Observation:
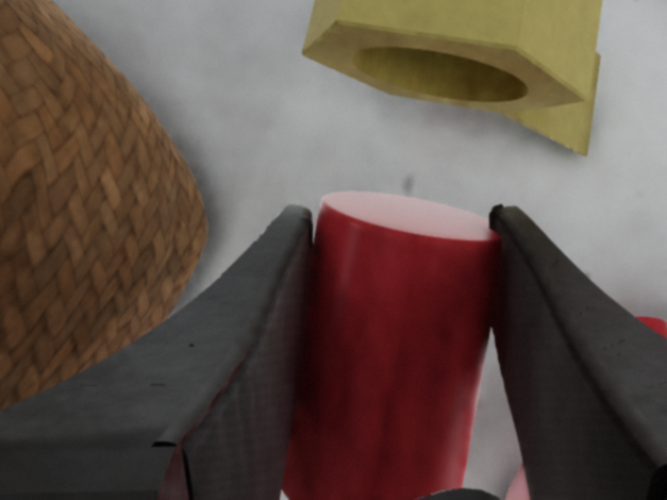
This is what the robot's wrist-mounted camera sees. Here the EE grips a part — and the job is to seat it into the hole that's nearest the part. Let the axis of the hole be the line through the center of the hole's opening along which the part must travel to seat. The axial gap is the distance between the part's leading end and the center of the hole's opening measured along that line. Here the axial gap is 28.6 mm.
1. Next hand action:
Tilt the part's back end 11° closer to the camera, pivoting on its leading end. Shift the part 7.0 mm farther from the camera. Then push it straight in.

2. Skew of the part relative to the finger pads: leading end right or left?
right
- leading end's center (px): (414, 212)
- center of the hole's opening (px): (438, 77)
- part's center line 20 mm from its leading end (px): (395, 316)
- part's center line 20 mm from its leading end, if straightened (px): (393, 322)
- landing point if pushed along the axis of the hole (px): (442, 69)
